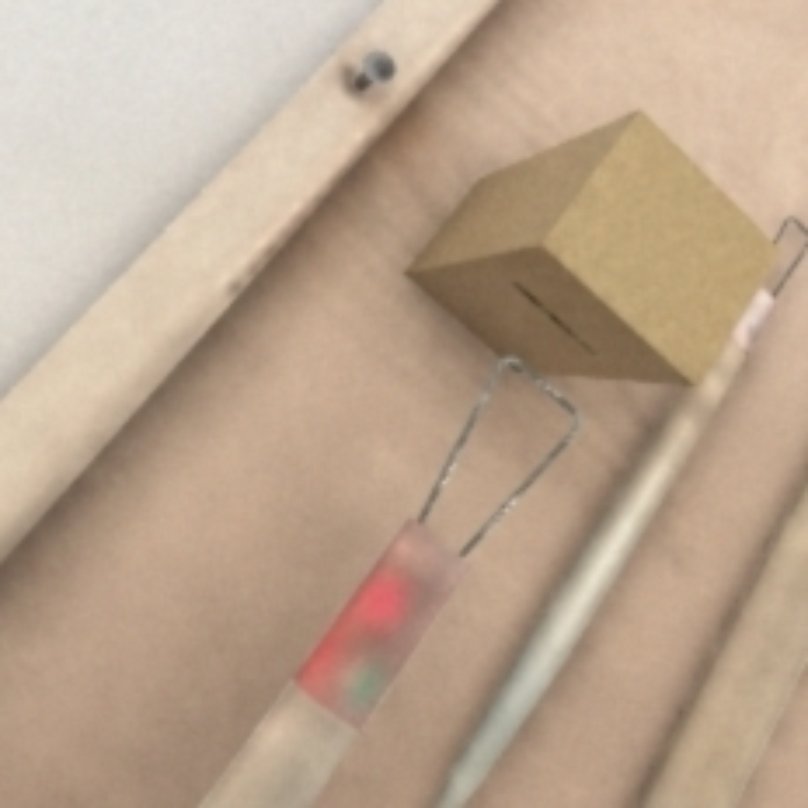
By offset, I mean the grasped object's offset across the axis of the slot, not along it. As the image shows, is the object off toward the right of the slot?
Yes
